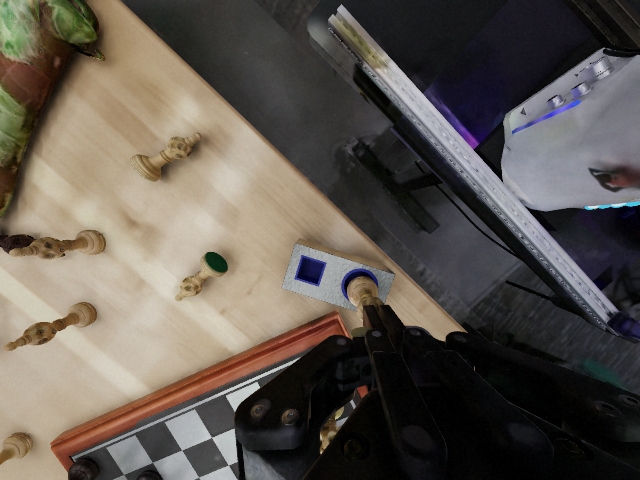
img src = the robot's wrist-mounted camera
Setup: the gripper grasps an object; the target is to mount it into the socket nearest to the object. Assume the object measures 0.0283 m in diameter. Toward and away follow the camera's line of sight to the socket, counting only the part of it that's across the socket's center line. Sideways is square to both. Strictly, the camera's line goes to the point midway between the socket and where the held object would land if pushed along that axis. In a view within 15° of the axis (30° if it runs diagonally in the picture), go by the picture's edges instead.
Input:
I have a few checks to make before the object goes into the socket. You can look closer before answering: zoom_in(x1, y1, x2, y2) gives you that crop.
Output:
zoom_in(320, 240, 420, 340)
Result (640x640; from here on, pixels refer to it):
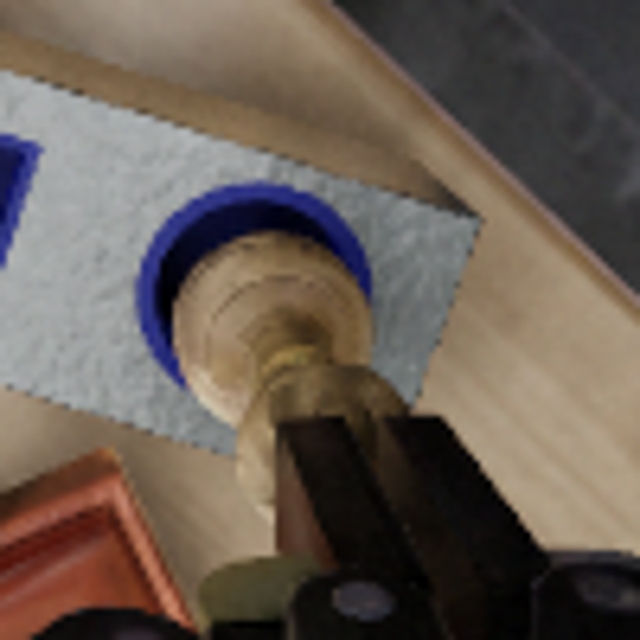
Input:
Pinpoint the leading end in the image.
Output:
[268, 323]
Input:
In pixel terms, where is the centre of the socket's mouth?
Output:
[254, 296]
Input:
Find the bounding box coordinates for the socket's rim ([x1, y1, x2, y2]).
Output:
[154, 200, 353, 391]
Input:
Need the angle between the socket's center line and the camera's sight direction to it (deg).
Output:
20°
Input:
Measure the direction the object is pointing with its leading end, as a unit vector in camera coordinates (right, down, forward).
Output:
[0.01, -0.14, 0.99]
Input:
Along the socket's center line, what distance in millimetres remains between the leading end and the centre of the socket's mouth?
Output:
Hard to tell at this size: about 0 to 22 mm. A closer look would help.
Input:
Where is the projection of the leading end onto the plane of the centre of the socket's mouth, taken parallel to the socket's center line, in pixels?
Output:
[266, 319]
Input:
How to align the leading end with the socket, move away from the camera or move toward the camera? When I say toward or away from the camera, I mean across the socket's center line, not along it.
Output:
toward
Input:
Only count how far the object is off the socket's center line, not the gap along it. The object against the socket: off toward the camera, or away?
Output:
away
